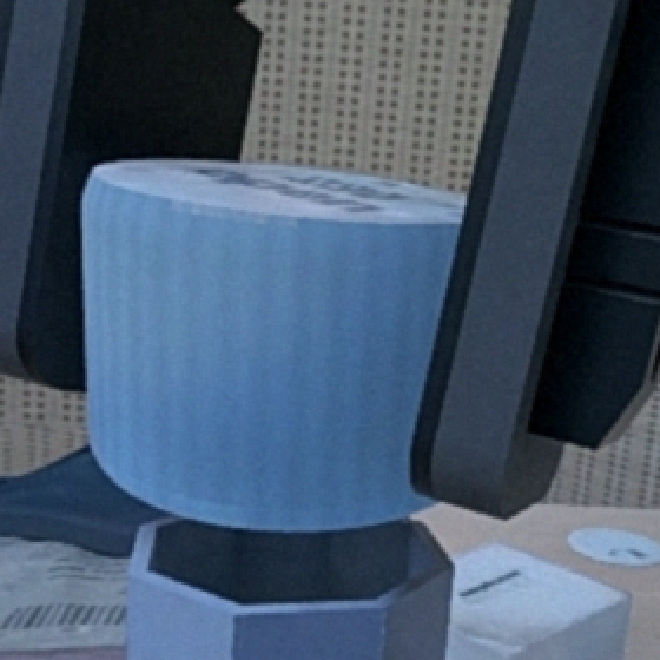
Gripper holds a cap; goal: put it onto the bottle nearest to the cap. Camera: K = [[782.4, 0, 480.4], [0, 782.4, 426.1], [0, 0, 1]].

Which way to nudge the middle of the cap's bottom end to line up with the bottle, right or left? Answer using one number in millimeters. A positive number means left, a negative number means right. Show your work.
Bottom at x=297, y=439, bottle at x=295, y=545
Gap along the axis ≈ 8.9 mm
Pushed straight on, it lands at x=292, y=531
Its miss has a component of 3.6 px left
Scale that way ≈ 11.23 px/mm
Offset = 3.6 / 11.23 = 0.3 mm
Answer: -0.3
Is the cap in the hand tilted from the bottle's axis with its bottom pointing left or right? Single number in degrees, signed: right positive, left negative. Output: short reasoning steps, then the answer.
Bottom at x=297, y=439
20 mm back along its center line: x=306, y=215
If it were straight, that would be at x=310, y=213
The difference has a component of 3.9 px left
At about 12.28 px/mm, that's 3.9 / 12.28 = 0.3 mm
Its top leans asin(0.3 / 20) = 1° that way, so its bottom points right
Answer: +1
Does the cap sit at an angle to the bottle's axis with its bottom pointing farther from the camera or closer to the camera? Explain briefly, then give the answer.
If it were straight, the cap would be seen about 76° from end-on
It's seen about 66° from end-on
Its top leans 76 - 66 = 10° closer to the camera, so its bottom points farther from the camera
Answer: Farther
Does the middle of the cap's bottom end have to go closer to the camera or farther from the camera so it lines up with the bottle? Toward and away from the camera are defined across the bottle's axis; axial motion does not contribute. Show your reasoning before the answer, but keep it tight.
Bottom at x=297, y=439, bottle at x=295, y=545
Gap along the axis ≈ 8.9 mm
Pushed straight on, it lands at x=292, y=531
Its miss has a component of 14.0 px farther from the camera
Scale that way ≈ 3.92 px/mm
Offset = 14.0 / 3.92 = 3.6 mm
Answer: Closer
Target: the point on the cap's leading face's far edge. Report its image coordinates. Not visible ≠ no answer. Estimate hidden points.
x=301, y=376
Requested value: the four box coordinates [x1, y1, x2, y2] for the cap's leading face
[92, 375, 482, 535]
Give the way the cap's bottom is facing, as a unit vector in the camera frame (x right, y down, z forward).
[-0.12, 0.92, 0.38]
